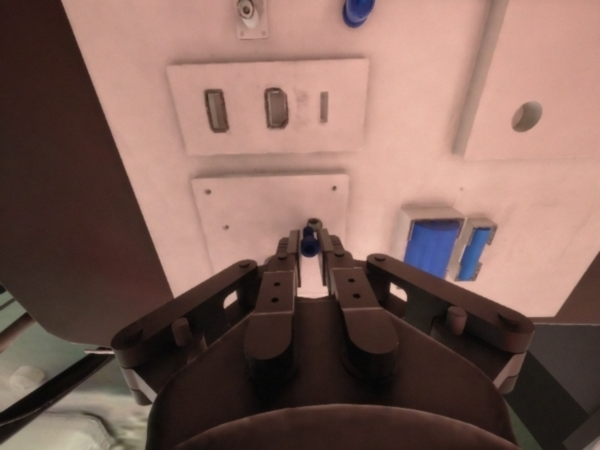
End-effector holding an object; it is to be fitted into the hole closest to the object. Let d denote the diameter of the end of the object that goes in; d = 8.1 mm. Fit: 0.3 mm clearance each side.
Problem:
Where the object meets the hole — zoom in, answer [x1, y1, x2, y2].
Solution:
[270, 190, 370, 290]
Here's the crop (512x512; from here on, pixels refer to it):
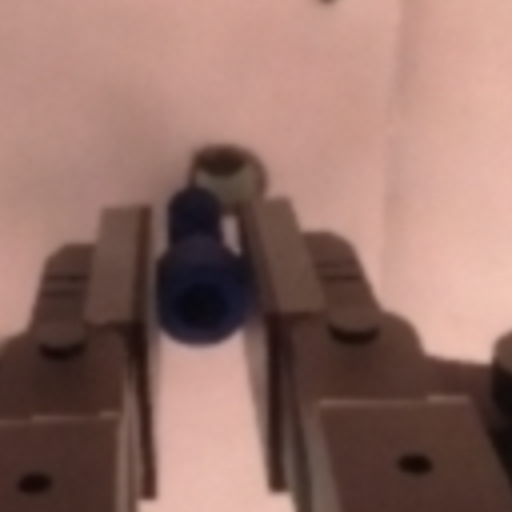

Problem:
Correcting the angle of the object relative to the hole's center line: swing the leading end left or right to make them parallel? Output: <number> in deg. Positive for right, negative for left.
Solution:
0

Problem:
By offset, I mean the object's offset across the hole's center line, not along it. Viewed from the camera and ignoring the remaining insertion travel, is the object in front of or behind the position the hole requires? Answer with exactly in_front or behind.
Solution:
behind

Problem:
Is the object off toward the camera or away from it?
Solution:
away

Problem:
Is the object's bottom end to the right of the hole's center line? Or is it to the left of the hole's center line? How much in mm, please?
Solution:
5 mm left

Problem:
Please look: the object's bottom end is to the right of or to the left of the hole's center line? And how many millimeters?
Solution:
5 mm left

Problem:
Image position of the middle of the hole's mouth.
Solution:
[225, 181]

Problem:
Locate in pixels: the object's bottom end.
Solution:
[193, 208]

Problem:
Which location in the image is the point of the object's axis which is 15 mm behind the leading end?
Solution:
[197, 258]

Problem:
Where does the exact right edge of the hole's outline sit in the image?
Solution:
[255, 178]

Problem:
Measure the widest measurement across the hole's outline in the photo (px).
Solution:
59

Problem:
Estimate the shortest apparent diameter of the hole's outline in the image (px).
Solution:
52

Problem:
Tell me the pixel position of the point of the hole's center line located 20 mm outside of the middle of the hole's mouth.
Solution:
[234, 249]

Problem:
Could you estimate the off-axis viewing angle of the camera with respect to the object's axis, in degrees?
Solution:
27

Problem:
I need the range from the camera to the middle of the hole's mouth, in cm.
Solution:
17.7 cm

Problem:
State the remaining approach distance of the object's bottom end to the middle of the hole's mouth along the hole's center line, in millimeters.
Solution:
1 mm

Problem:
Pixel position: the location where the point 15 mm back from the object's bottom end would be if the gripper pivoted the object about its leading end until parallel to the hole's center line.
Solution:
[197, 260]

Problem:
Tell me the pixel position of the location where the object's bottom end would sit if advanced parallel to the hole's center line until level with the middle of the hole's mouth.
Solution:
[193, 205]
